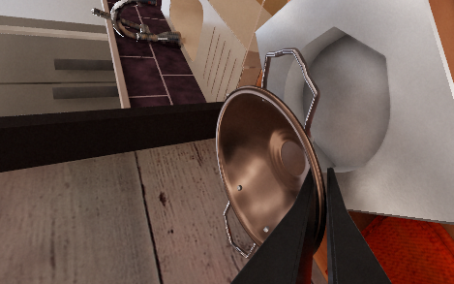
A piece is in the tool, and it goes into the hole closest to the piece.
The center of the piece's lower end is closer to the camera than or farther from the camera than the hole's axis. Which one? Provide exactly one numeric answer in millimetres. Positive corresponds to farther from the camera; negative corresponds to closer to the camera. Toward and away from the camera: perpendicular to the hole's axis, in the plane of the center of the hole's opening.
23.7
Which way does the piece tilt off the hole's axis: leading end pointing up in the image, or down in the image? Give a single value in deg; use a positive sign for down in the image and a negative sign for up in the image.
-5
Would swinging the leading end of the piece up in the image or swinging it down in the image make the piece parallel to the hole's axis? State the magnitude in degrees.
down, 5 degrees
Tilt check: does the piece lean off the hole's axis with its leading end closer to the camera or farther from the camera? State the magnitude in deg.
farther, 1 degree
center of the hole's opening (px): (326, 104)
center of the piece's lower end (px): (293, 158)
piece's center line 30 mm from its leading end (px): (255, 173)
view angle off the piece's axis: 53 degrees
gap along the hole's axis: 15.1 mm
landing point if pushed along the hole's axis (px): (310, 153)
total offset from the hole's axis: 38.1 mm
